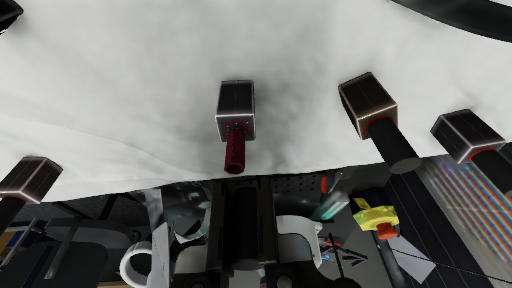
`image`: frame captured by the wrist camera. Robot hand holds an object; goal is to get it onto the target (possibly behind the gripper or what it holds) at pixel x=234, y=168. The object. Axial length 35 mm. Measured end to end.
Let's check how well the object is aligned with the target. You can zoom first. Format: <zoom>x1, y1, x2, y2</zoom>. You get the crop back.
<zoom>170, 118, 340, 288</zoom>
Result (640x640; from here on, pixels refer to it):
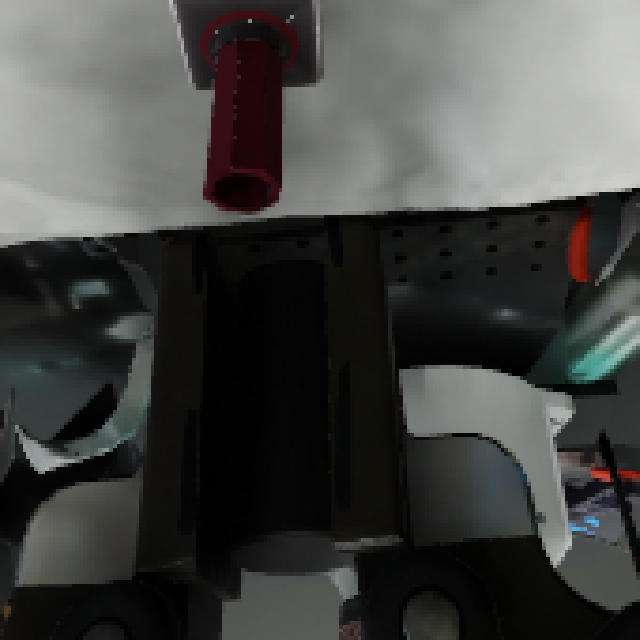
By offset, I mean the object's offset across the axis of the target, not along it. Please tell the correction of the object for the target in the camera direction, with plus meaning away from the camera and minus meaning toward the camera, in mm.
-3.2 mm
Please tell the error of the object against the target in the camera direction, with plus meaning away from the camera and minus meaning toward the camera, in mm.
+3.2 mm
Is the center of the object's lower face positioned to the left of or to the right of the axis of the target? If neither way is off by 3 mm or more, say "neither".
right
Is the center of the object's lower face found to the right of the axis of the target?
yes
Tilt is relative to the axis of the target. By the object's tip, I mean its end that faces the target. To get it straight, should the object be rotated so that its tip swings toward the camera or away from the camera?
Toward the camera
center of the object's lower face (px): (292, 289)
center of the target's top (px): (242, 191)
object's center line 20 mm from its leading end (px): (295, 426)
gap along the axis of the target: 15.3 mm
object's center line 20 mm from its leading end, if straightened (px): (295, 430)
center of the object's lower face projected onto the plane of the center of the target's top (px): (291, 203)
